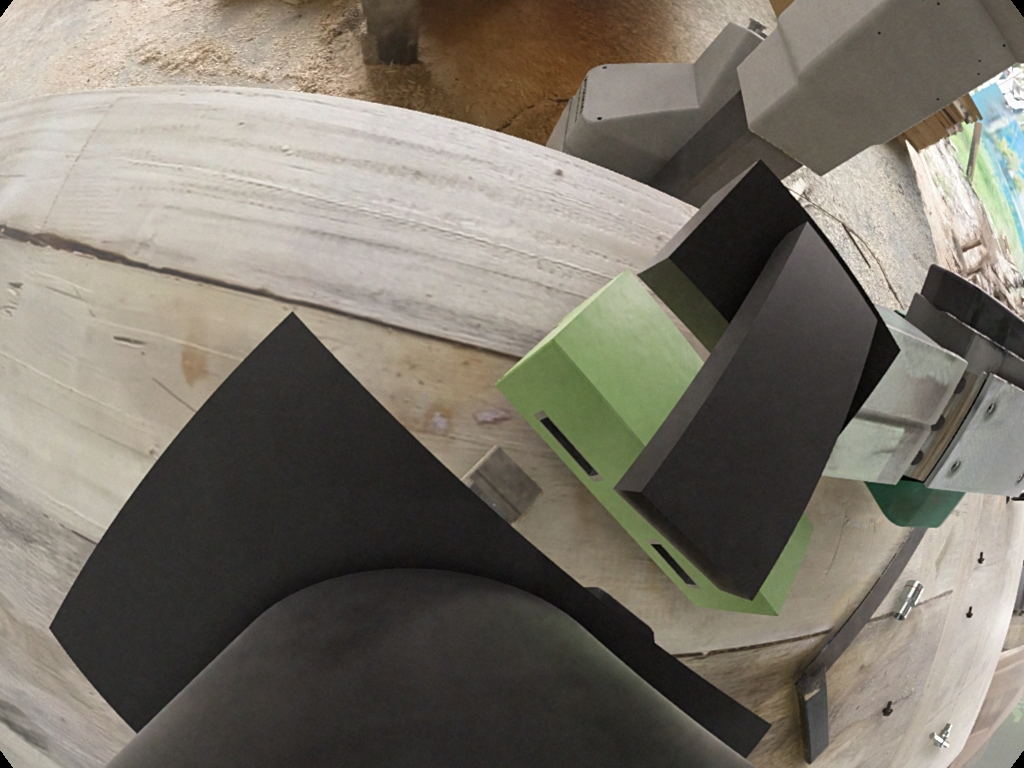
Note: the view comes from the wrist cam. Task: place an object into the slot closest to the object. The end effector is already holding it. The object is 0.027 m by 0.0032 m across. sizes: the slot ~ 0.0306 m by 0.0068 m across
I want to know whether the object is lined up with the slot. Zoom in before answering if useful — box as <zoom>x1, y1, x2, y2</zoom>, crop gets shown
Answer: <zoom>470, 370, 650, 550</zoom>
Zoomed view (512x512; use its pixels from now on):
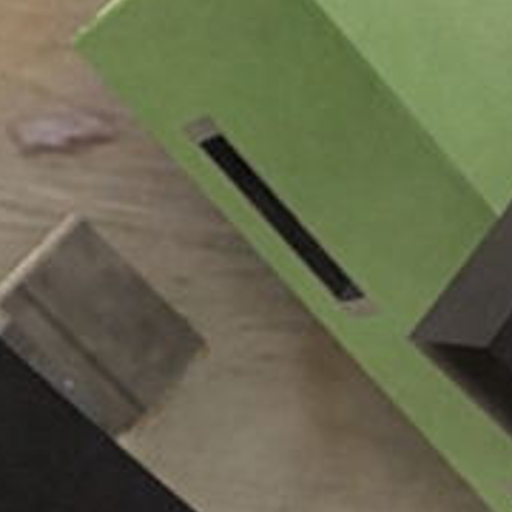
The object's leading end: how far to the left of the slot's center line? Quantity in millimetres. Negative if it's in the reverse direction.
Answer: 8.9
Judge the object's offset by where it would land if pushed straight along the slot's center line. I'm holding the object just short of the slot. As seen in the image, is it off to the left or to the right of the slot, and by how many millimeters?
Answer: To the left, 8.9 mm
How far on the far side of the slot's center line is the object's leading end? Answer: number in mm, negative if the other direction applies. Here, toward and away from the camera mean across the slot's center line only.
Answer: 10.8
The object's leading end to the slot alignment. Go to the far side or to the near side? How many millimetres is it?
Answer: 10.8 mm to the near side
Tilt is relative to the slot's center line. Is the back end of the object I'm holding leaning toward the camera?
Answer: Yes.
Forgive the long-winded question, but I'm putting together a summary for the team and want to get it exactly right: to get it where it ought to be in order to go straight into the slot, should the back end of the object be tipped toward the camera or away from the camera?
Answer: Away
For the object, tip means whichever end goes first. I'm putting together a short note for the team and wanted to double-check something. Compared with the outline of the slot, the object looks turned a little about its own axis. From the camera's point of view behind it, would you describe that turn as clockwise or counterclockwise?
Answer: Counterclockwise
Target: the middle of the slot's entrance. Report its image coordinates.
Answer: [282, 221]
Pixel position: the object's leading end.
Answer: [142, 281]
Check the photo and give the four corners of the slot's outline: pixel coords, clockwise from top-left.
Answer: [197, 143], [220, 132], [367, 297], [340, 302]
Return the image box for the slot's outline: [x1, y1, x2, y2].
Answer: [197, 132, 367, 302]
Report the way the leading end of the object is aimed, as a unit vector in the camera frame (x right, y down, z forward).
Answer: [0.62, -0.58, 0.53]
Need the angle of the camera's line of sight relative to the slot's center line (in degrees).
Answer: 63
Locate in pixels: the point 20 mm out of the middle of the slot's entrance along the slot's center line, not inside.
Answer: [191, 325]
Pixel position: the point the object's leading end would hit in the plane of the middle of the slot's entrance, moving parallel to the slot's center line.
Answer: [212, 205]
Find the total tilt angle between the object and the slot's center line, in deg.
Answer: 4
